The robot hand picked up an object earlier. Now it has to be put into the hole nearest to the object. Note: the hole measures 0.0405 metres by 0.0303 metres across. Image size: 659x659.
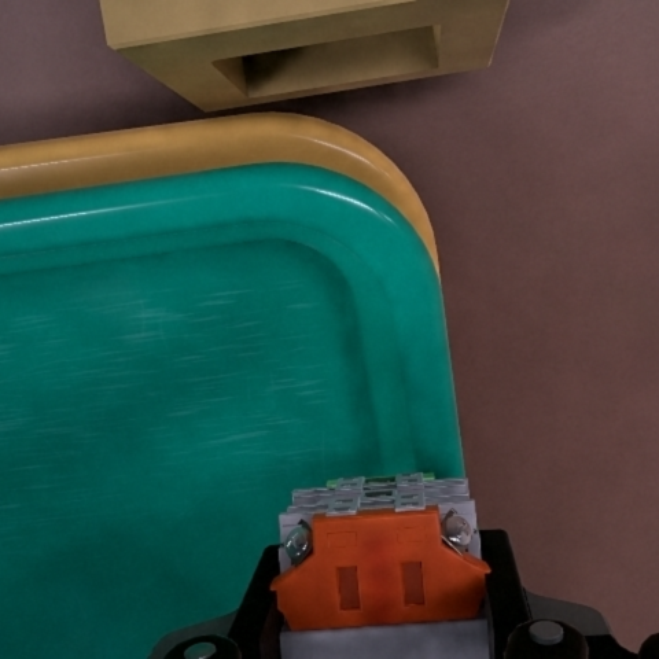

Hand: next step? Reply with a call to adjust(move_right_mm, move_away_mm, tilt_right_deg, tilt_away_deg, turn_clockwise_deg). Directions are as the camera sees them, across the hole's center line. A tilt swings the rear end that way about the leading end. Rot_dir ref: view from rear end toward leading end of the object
adjust(4.1, 1.6, 4, 1, -2)
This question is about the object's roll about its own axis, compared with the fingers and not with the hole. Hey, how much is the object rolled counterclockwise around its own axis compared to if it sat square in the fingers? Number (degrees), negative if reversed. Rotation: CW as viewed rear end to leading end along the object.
-1
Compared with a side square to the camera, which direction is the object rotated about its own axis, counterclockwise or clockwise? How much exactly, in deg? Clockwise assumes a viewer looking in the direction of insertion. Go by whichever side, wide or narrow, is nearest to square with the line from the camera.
Counterclockwise, 3°
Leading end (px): [378, 490]
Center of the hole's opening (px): [334, 65]
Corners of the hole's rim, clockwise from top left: [208, 61], [440, 23], [438, 68], [248, 98]
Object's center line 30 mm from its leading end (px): [389, 638]
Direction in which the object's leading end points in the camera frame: [-0.07, -1.00, -0.06]
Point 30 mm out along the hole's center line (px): [358, 221]
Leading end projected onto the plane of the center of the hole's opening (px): [312, 65]
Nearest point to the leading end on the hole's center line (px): [398, 484]
